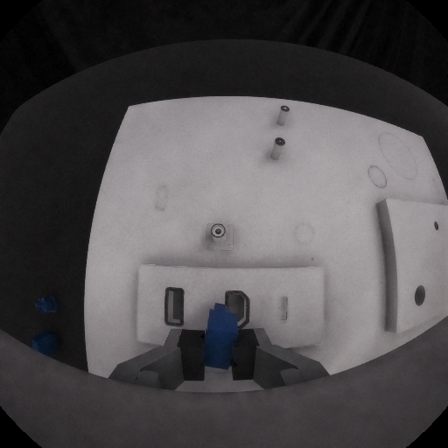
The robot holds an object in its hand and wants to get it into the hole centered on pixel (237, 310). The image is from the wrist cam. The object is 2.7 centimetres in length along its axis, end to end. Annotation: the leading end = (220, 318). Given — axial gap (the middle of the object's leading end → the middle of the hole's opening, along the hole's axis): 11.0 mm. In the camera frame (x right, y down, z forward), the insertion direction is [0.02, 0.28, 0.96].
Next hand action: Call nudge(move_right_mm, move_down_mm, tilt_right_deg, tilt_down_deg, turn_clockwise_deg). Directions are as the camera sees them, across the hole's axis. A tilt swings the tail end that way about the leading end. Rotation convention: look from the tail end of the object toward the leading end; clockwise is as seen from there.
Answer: nudge(9.4, -2.6, 1, -20, 0)
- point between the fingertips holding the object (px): (217, 341)
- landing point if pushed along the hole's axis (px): (220, 314)
